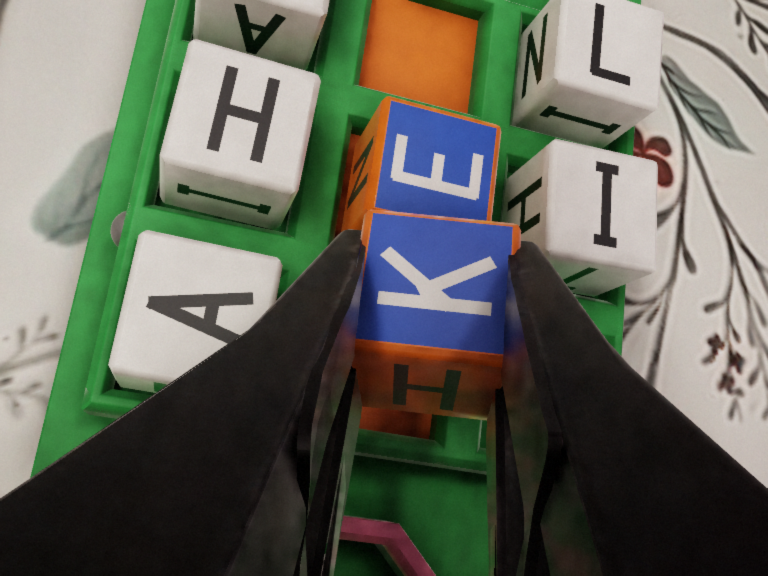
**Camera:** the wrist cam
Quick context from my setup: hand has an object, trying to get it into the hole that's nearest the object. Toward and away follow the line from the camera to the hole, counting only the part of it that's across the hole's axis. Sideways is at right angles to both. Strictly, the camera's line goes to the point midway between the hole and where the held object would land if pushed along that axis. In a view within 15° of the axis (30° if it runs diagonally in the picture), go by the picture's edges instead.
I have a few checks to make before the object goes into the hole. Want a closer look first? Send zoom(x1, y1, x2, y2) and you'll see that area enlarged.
zoom(300, 220, 630, 550)
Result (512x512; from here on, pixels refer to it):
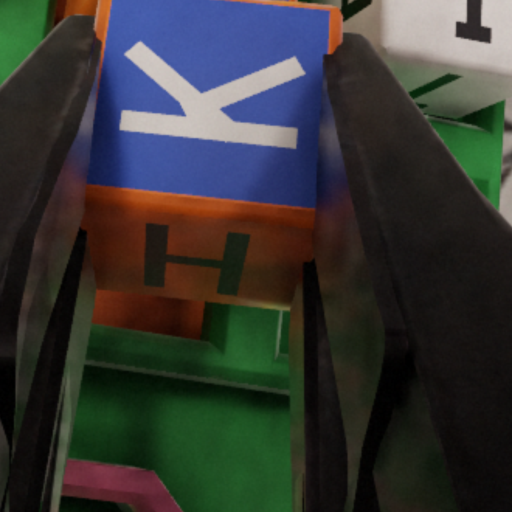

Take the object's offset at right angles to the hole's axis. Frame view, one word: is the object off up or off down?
down

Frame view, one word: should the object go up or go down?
up

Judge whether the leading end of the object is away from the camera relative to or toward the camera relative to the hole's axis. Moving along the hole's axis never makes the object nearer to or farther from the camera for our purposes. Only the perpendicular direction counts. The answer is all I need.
away

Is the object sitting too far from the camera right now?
Yes

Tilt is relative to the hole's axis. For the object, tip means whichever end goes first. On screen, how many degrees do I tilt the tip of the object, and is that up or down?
21°, up

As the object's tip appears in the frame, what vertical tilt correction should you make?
Tip tilted up

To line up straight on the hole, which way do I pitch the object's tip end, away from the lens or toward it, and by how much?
Toward the lens, 7°

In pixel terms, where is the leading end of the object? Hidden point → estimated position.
(198, 200)

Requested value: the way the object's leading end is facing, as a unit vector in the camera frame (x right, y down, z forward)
[0.00, 0.48, 0.88]

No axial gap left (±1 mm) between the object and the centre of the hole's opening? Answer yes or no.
no

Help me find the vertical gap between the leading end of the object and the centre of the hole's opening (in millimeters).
17 mm

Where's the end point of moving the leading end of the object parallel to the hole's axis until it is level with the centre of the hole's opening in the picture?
(148, 223)
